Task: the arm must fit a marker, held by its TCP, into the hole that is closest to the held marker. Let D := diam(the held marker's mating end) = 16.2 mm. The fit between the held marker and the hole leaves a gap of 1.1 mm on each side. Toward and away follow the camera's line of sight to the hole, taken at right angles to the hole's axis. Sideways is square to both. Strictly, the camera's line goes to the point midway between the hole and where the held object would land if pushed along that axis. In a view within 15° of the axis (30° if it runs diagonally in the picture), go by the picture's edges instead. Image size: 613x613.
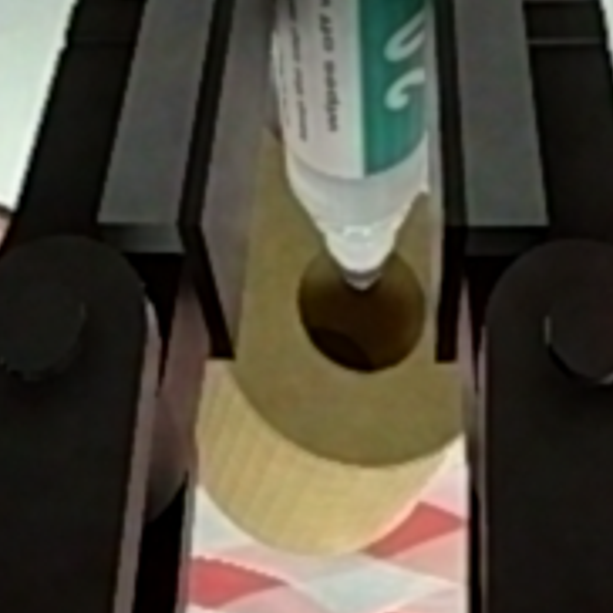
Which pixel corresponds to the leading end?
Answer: (362, 282)

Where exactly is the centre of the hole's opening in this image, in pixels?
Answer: (362, 303)

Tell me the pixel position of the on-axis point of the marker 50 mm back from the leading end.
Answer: (352, 28)

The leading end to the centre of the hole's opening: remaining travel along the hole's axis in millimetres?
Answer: 11 mm

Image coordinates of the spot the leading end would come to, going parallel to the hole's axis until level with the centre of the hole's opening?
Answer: (344, 320)

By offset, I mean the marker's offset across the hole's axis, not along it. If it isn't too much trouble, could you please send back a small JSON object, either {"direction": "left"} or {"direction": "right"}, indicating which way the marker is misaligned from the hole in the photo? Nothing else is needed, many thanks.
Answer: {"direction": "left"}

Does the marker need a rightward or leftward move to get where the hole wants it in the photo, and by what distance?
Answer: Rightward, 1 mm

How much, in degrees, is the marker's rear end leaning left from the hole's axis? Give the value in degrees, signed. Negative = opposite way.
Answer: 14

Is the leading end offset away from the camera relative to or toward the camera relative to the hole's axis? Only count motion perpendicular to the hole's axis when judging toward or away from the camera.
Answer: Toward

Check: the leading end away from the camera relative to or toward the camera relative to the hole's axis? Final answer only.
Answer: Toward

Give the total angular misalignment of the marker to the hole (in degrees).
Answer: 14°
